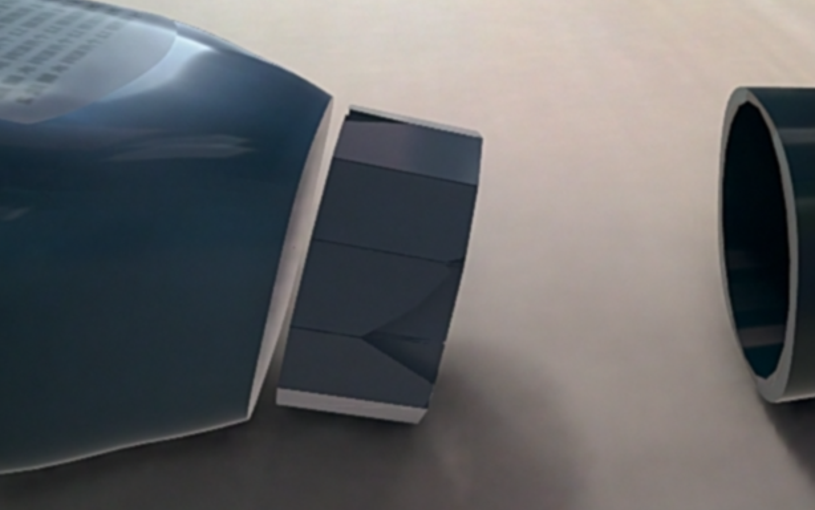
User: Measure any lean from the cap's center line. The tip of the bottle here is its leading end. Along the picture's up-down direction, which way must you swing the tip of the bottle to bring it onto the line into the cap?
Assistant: Upward

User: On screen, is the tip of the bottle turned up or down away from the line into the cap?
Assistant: down

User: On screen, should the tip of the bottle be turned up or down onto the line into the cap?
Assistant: up

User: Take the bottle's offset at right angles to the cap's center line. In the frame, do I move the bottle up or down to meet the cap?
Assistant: up

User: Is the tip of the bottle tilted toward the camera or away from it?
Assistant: away

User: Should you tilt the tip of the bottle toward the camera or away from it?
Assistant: toward

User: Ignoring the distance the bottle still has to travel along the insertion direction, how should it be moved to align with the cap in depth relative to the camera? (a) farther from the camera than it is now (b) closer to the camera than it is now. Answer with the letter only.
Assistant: b
